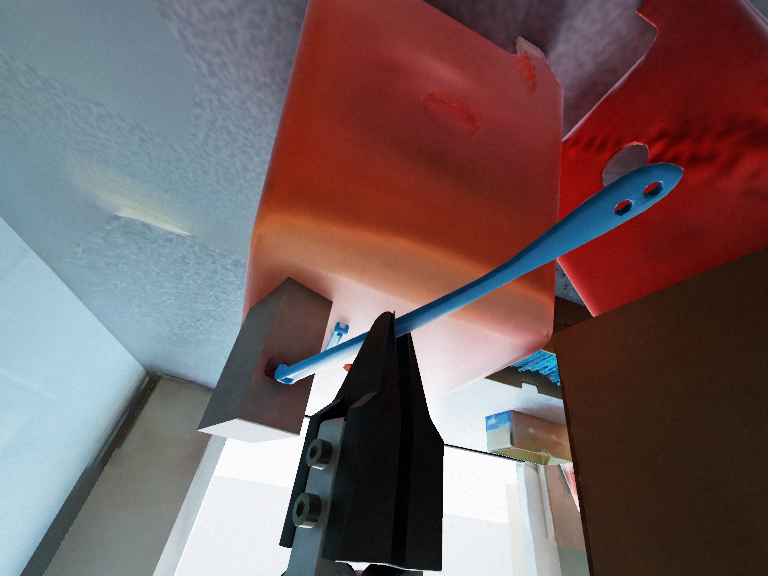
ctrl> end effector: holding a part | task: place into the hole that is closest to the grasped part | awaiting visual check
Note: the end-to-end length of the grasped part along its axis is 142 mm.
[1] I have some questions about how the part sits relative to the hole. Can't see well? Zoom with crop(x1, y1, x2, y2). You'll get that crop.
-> crop(230, 320, 330, 420)
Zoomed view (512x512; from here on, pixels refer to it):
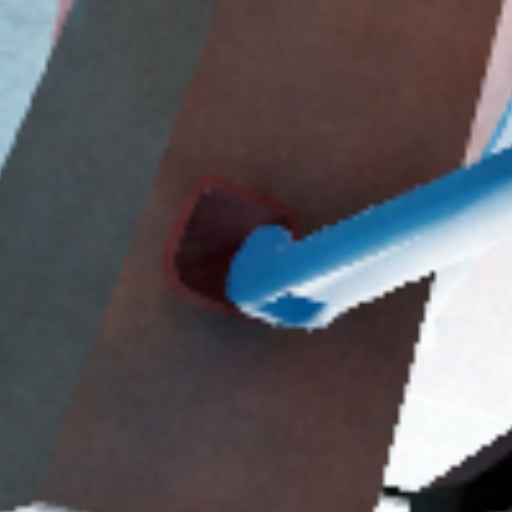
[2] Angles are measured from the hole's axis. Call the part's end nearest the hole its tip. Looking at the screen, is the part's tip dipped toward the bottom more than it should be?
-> Yes
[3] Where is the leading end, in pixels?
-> (266, 290)
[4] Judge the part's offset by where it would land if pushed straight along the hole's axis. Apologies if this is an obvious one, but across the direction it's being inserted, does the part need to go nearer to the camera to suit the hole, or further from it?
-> nearer
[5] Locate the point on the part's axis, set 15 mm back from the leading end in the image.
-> (367, 236)
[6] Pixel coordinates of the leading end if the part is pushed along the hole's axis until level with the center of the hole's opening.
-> (259, 293)
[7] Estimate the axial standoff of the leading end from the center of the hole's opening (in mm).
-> 1.3
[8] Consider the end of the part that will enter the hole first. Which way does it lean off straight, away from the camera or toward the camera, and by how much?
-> Toward the camera, 6.4°
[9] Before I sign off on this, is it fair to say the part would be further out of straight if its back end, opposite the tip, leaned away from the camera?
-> Yes
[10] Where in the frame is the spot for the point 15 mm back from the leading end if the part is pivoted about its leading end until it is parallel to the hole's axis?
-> (354, 253)
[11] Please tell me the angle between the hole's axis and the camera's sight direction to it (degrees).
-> 27.4
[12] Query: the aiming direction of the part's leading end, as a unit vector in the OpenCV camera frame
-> [-0.72, 0.44, 0.54]
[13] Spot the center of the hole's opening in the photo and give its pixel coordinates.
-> (233, 250)
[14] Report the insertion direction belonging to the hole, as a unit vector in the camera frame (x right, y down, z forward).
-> [-0.67, 0.37, 0.64]
